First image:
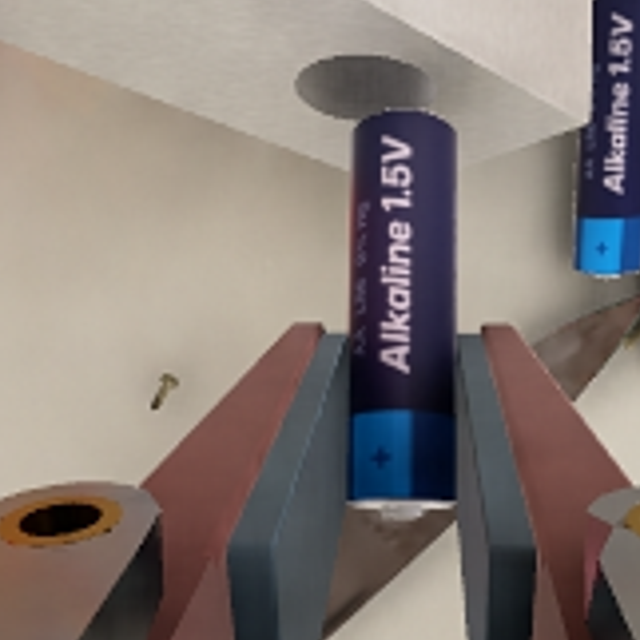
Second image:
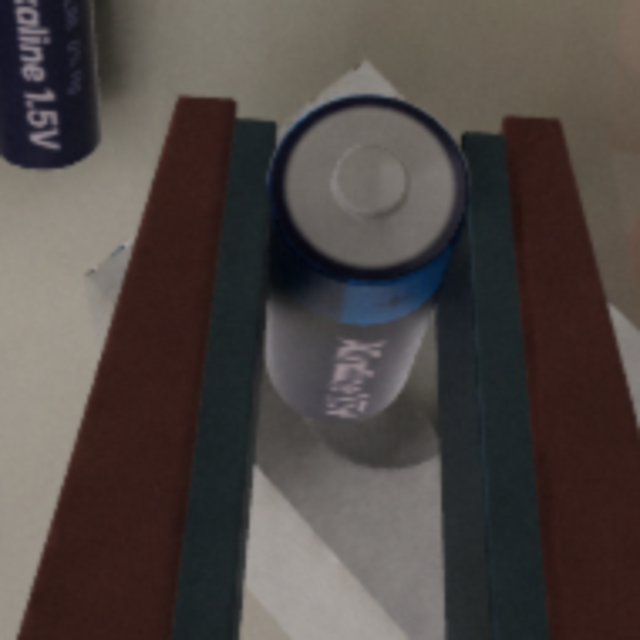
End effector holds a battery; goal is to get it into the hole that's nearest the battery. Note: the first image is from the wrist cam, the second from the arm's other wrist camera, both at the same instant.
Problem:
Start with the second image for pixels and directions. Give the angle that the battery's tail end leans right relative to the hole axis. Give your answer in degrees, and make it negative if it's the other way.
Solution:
0
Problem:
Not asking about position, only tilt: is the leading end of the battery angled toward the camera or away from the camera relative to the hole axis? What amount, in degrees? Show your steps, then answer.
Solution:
Leading end at (338, 352)
50 mm back along its center line: (371, 179)
If it were straight, that would be at (389, 116)
The difference has a component of 64.6 px toward the camera
At about 13.15 px/mm, that's 64.6 / 13.15 = 4.9 mm
Its tail end leans asin(4.9 / 50) = 6° that way, so its leading end points away from the camera
Final answer: away, 6 degrees
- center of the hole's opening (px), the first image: (366, 91)
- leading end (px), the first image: (404, 135)
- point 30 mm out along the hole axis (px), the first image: (359, 318)
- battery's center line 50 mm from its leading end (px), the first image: (401, 514)
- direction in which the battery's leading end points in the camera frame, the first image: [0.01, -0.99, 0.12]
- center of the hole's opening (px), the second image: (385, 376)
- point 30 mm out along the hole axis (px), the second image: (420, 263)
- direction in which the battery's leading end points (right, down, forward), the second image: [-0.07, 0.38, 0.92]
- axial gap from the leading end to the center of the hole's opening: 5.7 mm
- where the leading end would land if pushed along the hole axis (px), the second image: (334, 370)
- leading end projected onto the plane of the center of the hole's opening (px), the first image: (405, 92)
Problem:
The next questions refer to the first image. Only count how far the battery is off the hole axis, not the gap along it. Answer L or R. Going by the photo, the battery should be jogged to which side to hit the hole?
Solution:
L
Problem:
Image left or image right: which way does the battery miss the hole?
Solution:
Image right
